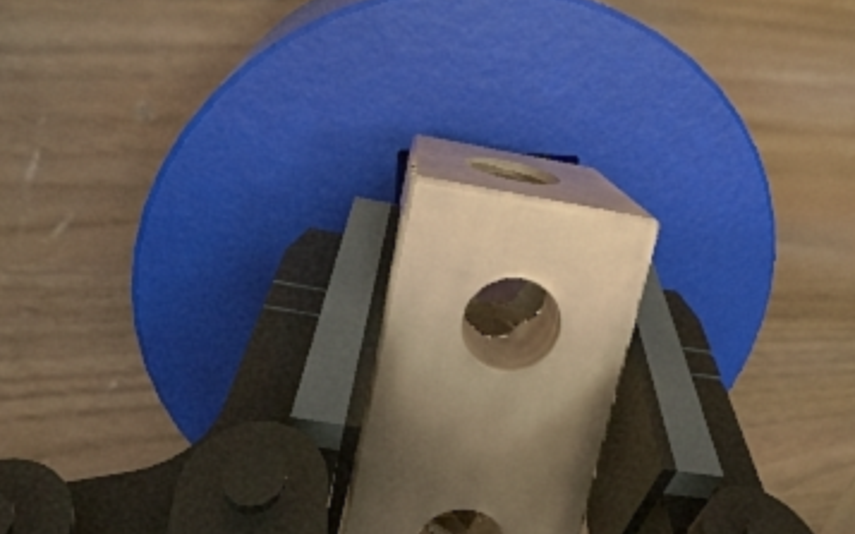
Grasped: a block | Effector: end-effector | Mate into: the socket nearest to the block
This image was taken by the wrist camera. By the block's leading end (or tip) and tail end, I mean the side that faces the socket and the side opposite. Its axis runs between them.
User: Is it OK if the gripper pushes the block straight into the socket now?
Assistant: No. Swing the block's tail end 10° away from the viewer, pivoting on its leading end. Twist it 8° anticlockwise, as seen from its tail end. Shift the block 2 mm to the right and 7 mm away from the viewer. Then guide it straight in.
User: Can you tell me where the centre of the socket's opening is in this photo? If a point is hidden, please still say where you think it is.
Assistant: (475, 309)
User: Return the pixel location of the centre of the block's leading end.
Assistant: (467, 330)
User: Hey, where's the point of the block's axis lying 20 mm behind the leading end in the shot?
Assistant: (477, 396)
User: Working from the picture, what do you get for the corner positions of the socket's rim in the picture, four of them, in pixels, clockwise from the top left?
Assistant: (397, 149), (579, 155), (539, 439), (382, 445)
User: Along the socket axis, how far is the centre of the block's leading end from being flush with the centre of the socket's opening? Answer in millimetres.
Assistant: 16 mm
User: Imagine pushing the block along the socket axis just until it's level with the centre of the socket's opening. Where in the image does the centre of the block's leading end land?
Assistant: (457, 278)
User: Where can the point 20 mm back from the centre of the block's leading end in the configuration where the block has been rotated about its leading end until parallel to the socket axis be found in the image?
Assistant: (484, 418)
